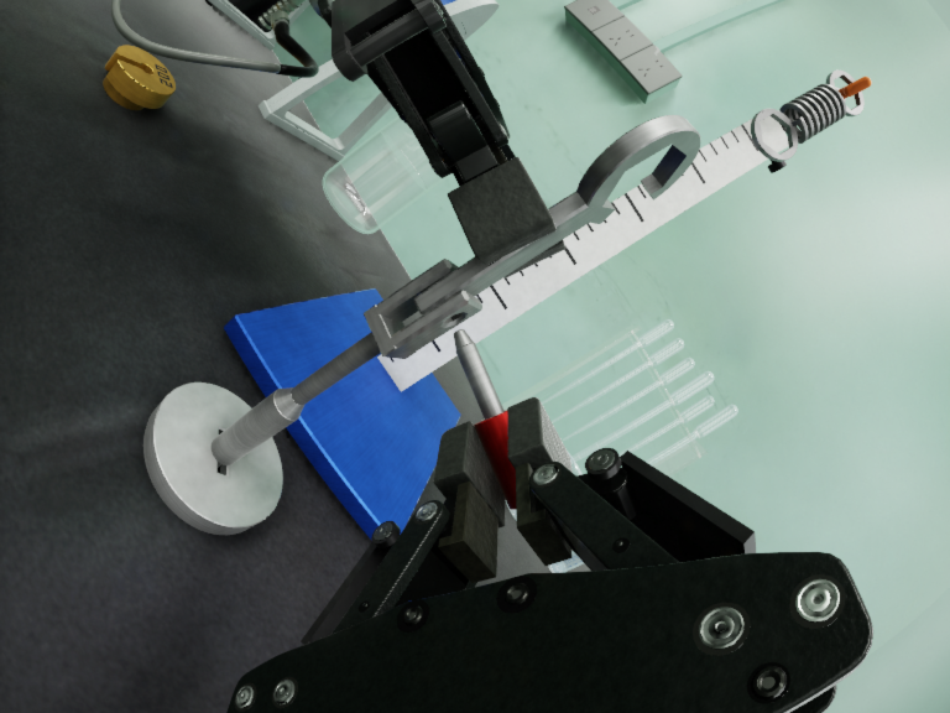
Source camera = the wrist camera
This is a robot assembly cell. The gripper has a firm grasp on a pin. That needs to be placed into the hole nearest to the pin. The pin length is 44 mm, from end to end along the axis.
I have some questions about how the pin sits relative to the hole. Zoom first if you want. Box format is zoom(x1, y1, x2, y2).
zoom(390, 270, 590, 470)
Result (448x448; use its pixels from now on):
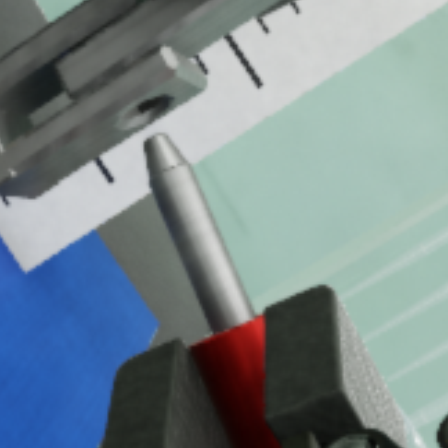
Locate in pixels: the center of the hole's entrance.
[144, 111]
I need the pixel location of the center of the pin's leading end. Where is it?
[153, 136]
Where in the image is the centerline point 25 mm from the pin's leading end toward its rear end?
[247, 354]
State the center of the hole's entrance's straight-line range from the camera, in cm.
10.5 cm
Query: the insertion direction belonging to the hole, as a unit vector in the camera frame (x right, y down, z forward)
[-0.46, -0.87, 0.21]
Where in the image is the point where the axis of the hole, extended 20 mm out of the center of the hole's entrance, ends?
[228, 272]
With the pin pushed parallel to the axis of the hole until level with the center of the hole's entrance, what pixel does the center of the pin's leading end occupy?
[138, 106]
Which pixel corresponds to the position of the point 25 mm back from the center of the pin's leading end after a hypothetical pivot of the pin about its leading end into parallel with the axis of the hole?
[264, 346]
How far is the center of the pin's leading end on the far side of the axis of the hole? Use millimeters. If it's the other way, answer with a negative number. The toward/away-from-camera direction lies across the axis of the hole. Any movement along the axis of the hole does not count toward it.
-2.5
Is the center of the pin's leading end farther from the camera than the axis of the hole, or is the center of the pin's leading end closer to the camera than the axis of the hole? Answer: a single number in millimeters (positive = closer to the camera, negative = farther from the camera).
+2.5
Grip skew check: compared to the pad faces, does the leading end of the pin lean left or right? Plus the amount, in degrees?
0°
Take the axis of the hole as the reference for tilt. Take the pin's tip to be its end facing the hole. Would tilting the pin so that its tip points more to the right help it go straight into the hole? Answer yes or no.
no
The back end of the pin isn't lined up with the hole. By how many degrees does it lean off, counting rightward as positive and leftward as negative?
-4°
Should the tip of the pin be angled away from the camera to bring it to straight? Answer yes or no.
yes
